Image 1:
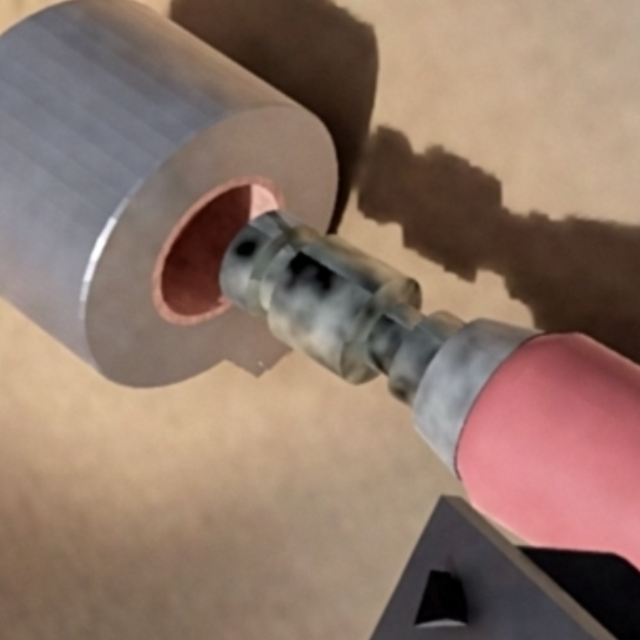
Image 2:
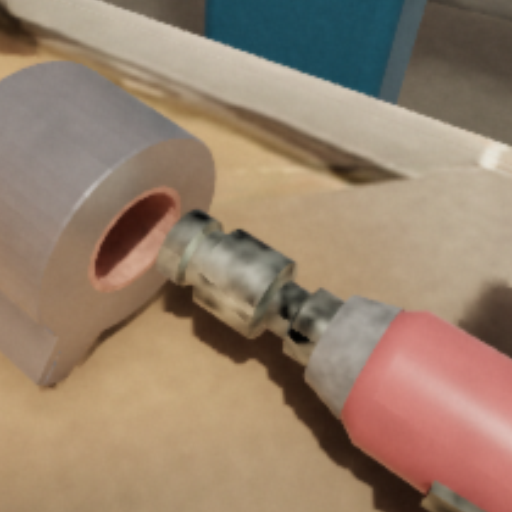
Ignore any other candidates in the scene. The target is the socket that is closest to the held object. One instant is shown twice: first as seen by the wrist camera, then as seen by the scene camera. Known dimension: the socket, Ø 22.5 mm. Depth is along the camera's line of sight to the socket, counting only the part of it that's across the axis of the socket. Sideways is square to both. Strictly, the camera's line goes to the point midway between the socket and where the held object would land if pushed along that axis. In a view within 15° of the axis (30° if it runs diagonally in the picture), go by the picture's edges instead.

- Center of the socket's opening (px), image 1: (221, 251)
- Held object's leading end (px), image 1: (254, 253)
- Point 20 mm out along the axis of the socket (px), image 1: (320, 321)
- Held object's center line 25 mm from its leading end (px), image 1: (387, 334)
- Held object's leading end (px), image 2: (177, 238)
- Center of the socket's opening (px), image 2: (137, 239)
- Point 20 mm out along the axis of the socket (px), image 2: (209, 294)
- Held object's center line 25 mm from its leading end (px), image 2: (277, 303)
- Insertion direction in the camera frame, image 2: [-0.79, -0.50, 0.36]
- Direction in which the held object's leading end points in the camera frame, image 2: [-0.83, -0.46, 0.32]
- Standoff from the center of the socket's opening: 7.2 mm
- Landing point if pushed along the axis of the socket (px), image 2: (152, 220)
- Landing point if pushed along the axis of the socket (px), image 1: (218, 228)

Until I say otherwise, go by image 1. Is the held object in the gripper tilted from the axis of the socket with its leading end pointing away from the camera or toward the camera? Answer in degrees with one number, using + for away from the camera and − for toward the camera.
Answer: +1.9

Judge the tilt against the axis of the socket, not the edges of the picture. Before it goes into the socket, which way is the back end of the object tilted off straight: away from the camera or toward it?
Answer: The back end is tilted 1.9° toward the camera.

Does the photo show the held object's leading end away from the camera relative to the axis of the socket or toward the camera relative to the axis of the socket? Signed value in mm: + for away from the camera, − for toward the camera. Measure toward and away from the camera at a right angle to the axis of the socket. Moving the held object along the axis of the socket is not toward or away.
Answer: -4.3

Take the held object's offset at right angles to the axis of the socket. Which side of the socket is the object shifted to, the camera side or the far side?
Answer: The camera side, 4.3 mm.

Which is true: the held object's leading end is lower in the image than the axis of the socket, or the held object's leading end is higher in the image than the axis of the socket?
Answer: Higher

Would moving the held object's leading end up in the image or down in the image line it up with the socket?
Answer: Down

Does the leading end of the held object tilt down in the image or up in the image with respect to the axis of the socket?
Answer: Down

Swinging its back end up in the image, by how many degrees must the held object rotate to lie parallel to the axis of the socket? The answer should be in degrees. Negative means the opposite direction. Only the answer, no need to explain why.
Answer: -3.3

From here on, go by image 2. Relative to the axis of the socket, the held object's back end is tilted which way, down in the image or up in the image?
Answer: Up

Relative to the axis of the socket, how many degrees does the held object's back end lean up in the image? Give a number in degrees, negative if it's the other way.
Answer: +3.4
